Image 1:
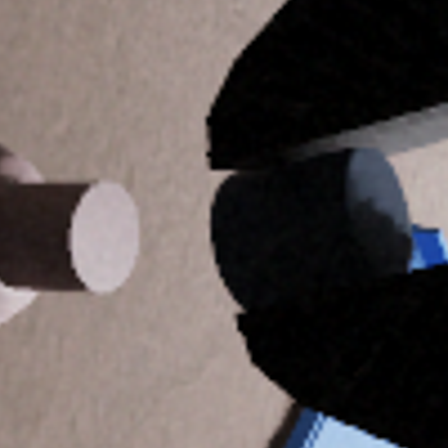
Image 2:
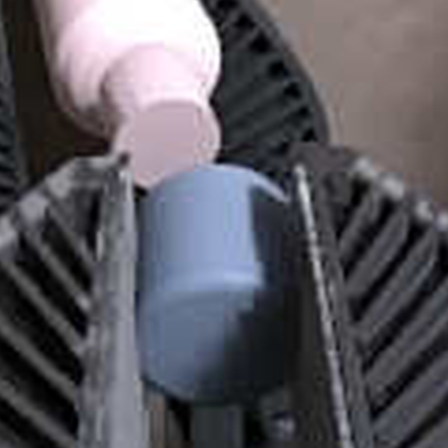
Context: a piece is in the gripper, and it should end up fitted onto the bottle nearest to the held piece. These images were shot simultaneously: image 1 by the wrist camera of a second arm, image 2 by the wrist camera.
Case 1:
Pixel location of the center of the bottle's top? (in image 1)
(106,236)
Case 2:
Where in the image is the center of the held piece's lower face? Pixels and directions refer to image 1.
(248,245)
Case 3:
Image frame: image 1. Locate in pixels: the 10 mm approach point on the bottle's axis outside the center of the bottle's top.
(186,238)
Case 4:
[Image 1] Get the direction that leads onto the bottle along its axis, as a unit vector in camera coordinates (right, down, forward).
[-0.90, 0.04, 0.43]
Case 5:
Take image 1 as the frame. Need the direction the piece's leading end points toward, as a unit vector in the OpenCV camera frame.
[-0.89, 0.26, 0.37]
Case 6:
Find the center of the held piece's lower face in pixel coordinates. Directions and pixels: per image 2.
(213,228)
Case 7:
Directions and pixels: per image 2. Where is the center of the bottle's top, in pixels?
(167,145)
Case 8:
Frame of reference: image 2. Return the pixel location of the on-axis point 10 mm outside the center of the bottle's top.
(190,203)
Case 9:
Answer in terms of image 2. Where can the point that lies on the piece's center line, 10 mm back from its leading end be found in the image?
(217,305)
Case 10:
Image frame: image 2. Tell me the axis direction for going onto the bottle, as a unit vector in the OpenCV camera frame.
[-0.26, -0.66, 0.71]
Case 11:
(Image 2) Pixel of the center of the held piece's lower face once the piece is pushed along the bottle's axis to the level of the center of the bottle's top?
(174,130)
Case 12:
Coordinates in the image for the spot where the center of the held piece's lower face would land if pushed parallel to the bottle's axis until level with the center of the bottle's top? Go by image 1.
(117,243)
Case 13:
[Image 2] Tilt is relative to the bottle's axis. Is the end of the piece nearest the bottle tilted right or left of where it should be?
right
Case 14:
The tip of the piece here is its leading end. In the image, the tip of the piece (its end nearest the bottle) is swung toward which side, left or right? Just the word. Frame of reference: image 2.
right
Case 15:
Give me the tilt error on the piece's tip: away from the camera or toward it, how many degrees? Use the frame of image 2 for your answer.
Away from the camera, 5°
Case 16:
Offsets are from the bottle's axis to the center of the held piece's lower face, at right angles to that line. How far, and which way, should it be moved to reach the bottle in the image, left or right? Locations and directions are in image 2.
1 mm left
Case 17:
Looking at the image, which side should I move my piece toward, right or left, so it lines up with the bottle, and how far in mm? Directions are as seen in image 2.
Left, 1 mm
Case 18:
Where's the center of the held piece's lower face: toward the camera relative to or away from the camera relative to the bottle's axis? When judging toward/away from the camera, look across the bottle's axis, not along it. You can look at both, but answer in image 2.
toward
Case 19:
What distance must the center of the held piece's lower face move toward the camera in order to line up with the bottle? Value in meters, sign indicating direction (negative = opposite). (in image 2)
-0.002
